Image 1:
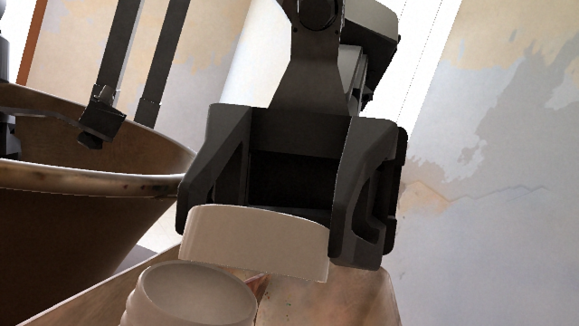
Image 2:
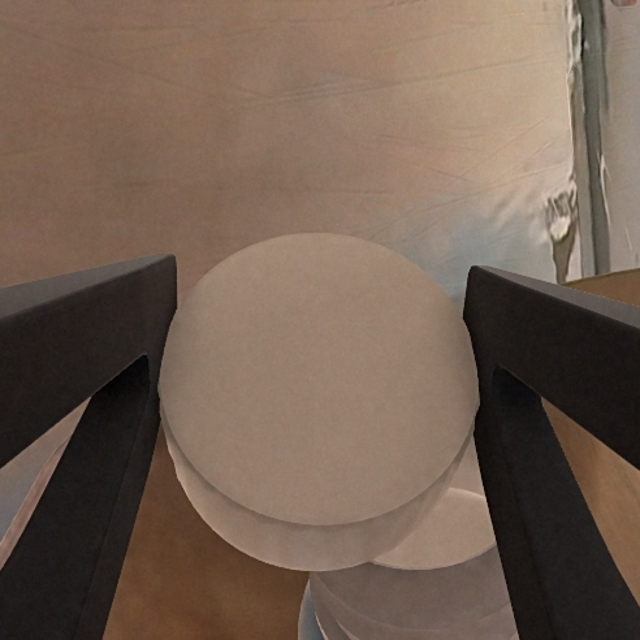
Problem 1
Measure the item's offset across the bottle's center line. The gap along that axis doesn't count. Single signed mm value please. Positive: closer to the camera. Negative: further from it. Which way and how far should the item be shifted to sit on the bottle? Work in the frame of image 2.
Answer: 2.2
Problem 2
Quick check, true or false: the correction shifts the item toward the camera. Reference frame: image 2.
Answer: True
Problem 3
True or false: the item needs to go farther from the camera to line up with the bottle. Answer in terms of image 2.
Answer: False
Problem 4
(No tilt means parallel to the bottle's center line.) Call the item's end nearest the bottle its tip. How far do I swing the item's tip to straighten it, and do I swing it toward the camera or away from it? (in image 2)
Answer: 24°, toward the camera
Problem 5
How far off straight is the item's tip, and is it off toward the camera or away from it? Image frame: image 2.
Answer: 24°, away from the camera
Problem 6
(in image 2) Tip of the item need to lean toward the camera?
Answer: Yes
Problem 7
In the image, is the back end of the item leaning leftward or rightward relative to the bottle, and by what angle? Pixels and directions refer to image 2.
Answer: Rightward, 11°
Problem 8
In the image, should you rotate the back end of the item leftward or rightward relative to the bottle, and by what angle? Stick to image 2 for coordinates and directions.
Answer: Leftward, 11°
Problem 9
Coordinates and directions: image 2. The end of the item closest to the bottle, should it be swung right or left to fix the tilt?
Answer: It should be swung right.
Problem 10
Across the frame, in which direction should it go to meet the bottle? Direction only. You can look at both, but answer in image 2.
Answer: right
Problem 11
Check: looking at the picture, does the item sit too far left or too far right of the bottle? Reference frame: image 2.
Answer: Too far left
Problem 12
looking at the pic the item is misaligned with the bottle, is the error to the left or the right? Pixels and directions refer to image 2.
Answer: to the left
